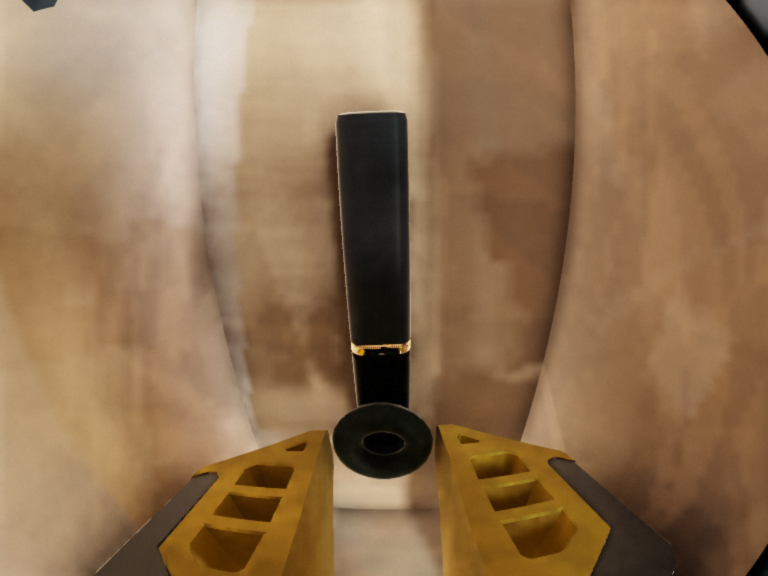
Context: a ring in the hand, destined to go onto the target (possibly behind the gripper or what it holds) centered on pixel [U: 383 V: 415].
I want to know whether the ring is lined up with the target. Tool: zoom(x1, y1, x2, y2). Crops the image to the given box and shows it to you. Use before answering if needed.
zoom(300, 270, 530, 500)
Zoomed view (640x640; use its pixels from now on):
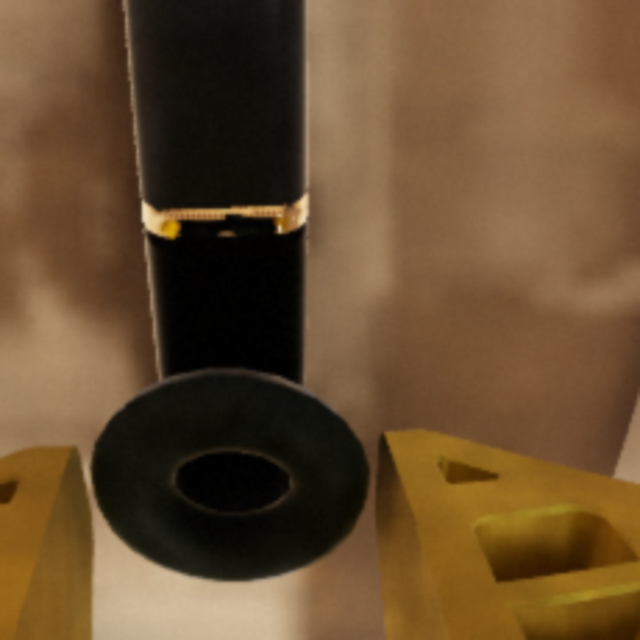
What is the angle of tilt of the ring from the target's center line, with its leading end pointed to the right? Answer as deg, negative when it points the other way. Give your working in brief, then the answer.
Leading end at (230, 460)
10 mm back along its center line: (232, 536)
If it were straight, that would be at (232, 539)
The difference has a component of 0.0 px to the right
At about 11.19 px/mm, that's 0.0 / 11.19 = 0.0 mm
Its tail end leans asin(0.0 / 10) = 0° that way
So: 0
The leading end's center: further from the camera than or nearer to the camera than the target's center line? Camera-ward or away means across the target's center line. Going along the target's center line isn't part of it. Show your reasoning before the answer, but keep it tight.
Leading end at (230, 460), target at (233, 405)
Gap along the axis ≈ 4.6 mm
Pushed straight on, it lands at (230, 427)
Its miss has a component of 22.7 px further from the camera
Scale that way ≈ 6.97 px/mm
Offset = 22.7 / 6.97 = 3.3 mm
So: further
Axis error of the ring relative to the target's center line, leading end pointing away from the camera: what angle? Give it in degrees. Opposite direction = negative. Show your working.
If it were straight, the ring would be seen about 47° from end-on
It's seen about 45° from end-on
Its tail end leans 47 - 45 = 2° nearer to the camera, so its leading end points further from the camera
So: +2
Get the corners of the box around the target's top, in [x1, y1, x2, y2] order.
[146, 210, 303, 545]
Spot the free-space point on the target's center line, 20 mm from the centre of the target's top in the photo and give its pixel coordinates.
(237, 564)
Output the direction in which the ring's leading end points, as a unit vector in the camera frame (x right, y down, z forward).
[-0.02, -0.36, 0.93]
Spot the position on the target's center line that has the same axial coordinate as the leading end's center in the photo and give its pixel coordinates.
(233, 437)
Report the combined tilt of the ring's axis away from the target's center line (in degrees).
2 degrees
